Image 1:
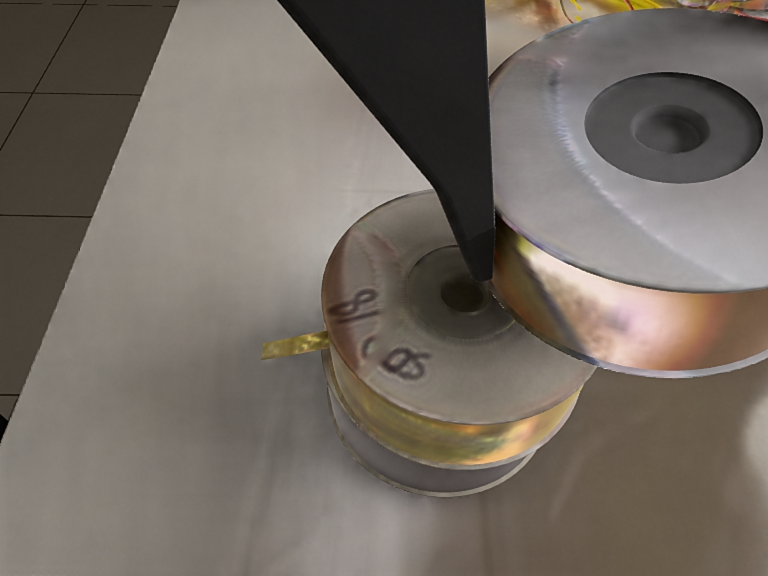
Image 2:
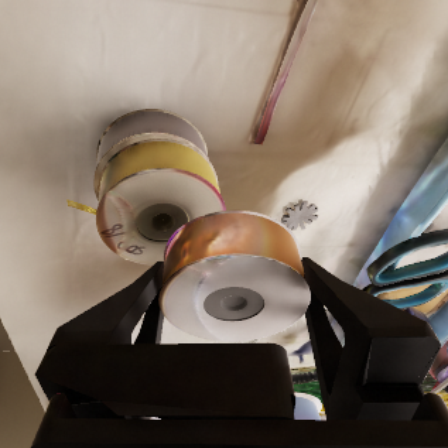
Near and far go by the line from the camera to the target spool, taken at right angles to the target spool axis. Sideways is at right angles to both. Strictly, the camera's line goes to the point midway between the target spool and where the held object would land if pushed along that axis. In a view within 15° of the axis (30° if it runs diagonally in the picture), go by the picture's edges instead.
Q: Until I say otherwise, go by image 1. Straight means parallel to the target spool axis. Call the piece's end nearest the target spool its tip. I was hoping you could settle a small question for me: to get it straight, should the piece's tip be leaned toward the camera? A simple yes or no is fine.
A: Yes

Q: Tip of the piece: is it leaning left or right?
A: Right.

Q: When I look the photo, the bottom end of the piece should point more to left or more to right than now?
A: left

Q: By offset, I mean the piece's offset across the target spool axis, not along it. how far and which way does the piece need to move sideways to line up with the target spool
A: 31.5 mm left

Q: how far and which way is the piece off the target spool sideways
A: 31.5 mm right
